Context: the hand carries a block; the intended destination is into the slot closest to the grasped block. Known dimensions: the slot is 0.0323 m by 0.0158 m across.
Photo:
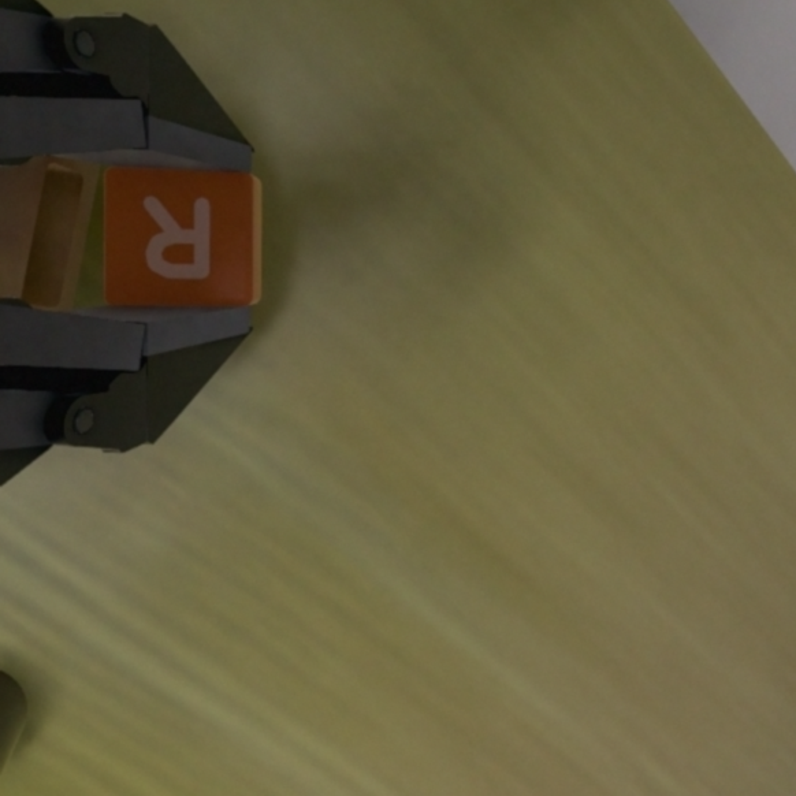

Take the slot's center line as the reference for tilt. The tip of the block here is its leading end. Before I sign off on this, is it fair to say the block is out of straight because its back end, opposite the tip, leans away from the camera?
Yes
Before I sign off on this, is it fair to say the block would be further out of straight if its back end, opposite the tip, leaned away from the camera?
Yes
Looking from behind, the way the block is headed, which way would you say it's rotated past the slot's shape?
Counterclockwise.
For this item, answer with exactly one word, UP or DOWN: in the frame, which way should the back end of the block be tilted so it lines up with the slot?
DOWN
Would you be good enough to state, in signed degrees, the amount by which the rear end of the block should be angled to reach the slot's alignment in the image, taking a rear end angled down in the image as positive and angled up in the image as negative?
+8°
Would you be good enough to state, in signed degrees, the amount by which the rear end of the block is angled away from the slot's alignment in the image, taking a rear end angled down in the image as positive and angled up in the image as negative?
-8°
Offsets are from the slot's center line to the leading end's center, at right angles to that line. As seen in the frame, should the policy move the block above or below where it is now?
Below
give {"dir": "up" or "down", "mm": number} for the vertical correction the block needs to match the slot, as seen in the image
{"dir": "down", "mm": 2.0}
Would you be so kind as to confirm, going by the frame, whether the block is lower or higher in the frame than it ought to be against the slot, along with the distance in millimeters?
Higher, 2.0 mm
